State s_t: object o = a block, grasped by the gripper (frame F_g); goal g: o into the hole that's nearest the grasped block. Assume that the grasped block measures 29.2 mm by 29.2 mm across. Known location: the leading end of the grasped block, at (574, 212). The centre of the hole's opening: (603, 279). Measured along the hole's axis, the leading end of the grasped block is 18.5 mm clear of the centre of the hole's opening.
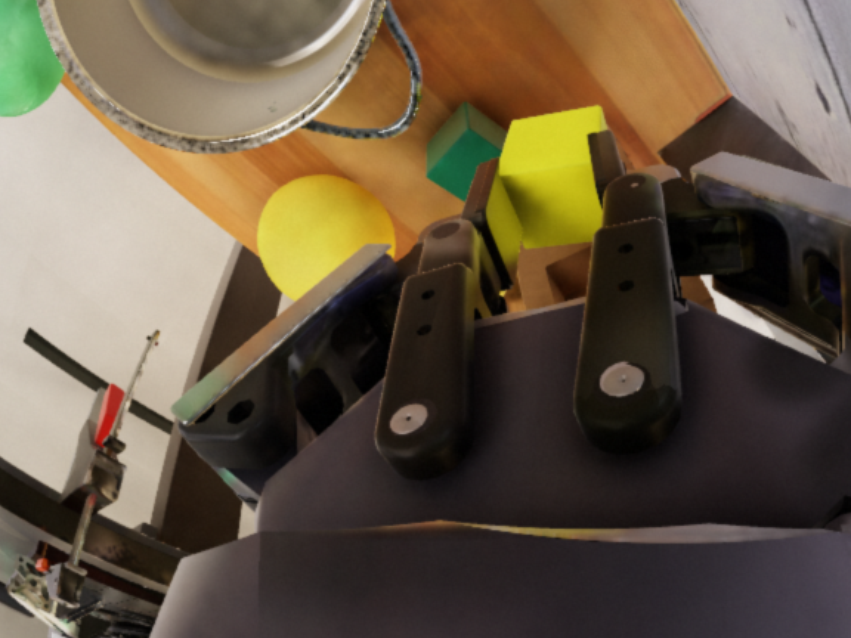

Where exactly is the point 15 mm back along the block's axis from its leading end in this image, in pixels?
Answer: (562, 176)
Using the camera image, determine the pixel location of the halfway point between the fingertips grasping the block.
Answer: (554, 181)
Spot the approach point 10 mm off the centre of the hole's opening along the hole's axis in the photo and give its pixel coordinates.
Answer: (593, 260)
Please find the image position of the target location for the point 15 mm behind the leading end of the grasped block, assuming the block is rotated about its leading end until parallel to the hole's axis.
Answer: (556, 178)
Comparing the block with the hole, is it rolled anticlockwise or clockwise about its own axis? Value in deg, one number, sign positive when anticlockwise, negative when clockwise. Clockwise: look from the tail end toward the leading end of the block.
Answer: -18.2
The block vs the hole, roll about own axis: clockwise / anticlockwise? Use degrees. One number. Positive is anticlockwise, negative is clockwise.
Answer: -18.2
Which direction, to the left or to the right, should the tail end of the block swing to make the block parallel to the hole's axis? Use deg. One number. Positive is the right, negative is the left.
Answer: -7.1
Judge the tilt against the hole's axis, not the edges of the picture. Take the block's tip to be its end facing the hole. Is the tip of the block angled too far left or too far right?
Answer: Too far left
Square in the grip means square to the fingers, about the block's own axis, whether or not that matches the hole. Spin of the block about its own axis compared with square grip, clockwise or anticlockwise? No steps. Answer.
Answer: Clockwise
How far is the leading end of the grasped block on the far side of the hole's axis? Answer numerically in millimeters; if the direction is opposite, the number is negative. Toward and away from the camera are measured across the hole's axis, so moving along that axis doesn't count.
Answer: 14
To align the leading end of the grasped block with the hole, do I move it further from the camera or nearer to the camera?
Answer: Nearer
